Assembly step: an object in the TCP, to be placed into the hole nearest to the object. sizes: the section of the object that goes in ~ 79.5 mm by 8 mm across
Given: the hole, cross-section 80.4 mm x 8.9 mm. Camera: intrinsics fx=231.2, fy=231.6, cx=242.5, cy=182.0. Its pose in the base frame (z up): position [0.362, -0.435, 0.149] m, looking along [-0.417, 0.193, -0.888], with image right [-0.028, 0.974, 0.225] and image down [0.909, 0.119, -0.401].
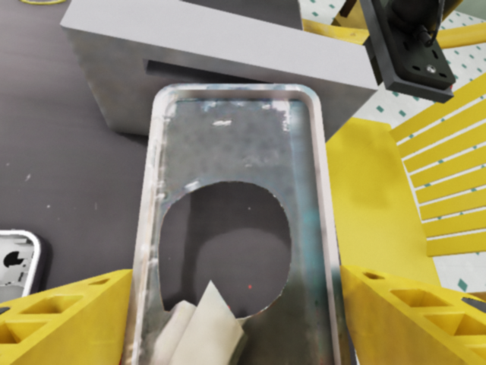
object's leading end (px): (237, 89)
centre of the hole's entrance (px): (226, 81)
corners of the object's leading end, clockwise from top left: (167, 83), (306, 84), (302, 94), (172, 94)
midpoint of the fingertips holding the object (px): (236, 277)
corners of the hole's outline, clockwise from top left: (142, 58), (302, 88), (295, 100), (145, 74)
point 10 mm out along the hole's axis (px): (226, 96)
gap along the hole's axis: 5 mm
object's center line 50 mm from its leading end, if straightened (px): (236, 178)
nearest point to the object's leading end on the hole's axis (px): (226, 89)
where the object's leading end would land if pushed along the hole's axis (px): (237, 81)
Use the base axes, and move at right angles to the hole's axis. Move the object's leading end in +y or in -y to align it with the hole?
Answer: -y
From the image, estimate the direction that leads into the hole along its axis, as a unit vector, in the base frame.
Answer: [-1.00, -0.03, 0.00]
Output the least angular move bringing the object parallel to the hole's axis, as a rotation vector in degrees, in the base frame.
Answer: [0, -7, -2]
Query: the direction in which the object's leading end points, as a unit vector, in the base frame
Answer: [-0.99, -0.06, 0.13]
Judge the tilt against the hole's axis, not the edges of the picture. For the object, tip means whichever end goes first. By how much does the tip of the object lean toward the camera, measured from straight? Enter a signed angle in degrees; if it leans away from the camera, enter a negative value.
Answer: 8°
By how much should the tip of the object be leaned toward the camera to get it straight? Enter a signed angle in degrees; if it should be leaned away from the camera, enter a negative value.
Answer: -8°
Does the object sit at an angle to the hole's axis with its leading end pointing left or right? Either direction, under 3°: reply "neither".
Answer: neither
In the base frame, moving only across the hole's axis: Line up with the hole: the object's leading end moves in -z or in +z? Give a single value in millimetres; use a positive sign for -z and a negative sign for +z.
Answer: 1
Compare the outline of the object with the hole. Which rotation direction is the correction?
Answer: Clockwise
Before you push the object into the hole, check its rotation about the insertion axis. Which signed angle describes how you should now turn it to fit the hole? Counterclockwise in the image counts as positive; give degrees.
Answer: -12°
